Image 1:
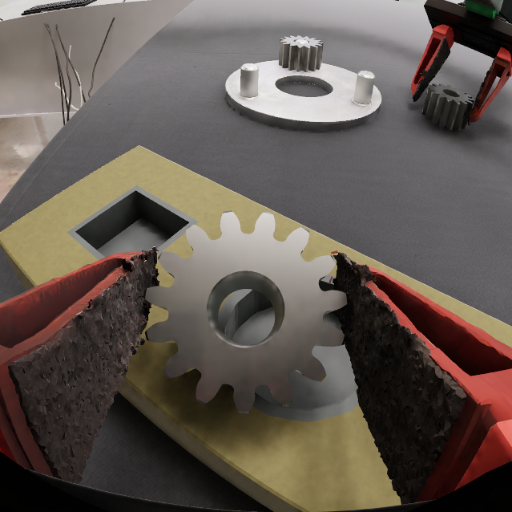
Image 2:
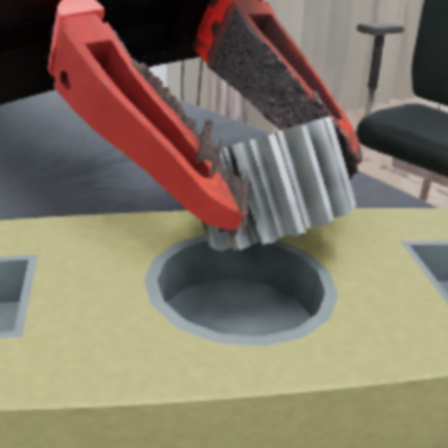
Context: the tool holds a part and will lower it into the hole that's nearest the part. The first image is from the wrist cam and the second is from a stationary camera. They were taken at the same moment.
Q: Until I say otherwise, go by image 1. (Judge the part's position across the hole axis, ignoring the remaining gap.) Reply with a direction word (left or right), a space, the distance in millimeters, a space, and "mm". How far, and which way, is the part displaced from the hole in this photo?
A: left 16.0 mm
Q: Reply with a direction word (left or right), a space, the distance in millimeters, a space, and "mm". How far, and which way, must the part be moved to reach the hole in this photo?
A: right 16.0 mm
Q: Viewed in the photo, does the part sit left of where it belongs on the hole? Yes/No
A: Yes
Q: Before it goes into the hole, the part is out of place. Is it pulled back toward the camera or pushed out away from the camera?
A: Pulled back
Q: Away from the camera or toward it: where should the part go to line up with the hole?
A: Away from it
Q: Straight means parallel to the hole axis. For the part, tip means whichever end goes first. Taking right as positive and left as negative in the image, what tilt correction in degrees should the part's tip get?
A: 4°
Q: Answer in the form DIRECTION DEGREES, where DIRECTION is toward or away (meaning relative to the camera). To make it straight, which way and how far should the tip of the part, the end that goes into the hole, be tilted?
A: toward 29
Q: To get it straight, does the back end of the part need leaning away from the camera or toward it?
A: Away from the camera
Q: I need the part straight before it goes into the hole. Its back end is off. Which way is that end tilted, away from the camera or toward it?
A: Toward the camera.
